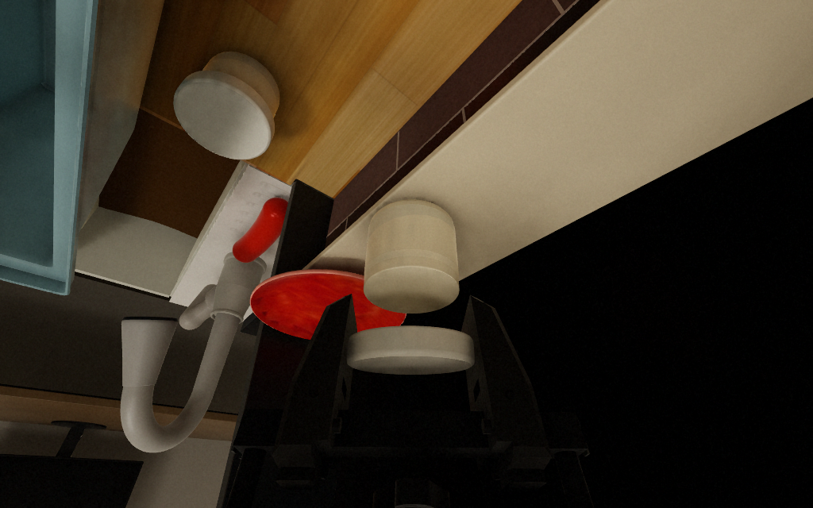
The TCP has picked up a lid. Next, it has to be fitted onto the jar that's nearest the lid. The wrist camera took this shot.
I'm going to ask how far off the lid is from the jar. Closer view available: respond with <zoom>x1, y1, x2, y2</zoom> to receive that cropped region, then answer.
<zoom>300, 190, 510, 400</zoom>
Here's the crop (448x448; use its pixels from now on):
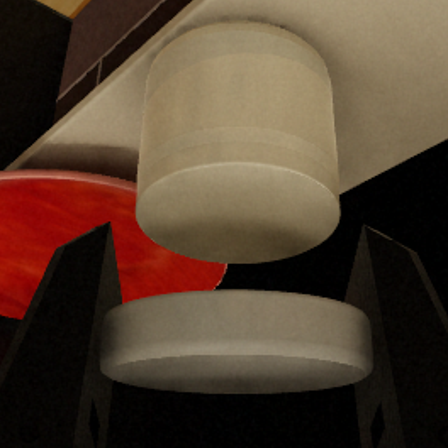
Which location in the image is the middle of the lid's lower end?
(235, 323)
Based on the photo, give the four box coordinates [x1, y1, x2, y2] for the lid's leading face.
[103, 289, 369, 348]
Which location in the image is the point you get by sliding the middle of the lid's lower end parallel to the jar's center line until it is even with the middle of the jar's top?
(236, 212)
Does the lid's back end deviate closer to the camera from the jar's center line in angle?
no
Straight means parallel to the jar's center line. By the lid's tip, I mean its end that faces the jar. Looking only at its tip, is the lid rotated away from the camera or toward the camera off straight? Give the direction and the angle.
Toward the camera, 9°
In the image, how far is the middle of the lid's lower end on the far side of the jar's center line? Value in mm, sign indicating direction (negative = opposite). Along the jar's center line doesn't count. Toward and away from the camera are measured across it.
-3
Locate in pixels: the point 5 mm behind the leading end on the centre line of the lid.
(235, 353)
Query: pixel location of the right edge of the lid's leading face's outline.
(368, 324)
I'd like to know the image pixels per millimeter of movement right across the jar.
5.2
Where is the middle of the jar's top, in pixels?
(237, 220)
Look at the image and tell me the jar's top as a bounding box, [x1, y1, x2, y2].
[136, 165, 340, 264]
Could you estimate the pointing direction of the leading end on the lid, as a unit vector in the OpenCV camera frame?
[0.01, -0.89, 0.45]
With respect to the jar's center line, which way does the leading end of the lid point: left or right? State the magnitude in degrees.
0°
